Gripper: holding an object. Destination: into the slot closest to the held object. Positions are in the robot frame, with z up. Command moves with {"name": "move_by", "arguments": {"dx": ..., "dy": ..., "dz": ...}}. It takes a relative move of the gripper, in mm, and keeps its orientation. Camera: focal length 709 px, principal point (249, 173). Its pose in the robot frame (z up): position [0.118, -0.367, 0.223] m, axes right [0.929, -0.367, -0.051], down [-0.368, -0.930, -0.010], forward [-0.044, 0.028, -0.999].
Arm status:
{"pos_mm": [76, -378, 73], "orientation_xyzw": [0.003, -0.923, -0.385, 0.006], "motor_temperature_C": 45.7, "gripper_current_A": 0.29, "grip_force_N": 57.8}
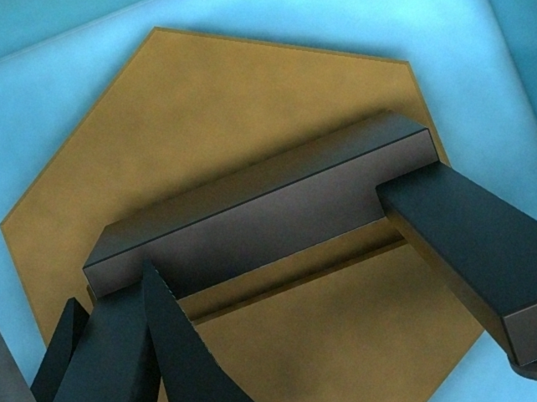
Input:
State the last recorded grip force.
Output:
57.8 N
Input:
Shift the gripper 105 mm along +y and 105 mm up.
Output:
{"name": "move_by", "arguments": {"dx": 0, "dy": 105, "dz": 105}}
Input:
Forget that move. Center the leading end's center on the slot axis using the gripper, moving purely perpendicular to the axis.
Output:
{"name": "move_by", "arguments": {"dx": -10, "dy": -17, "dz": 0}}
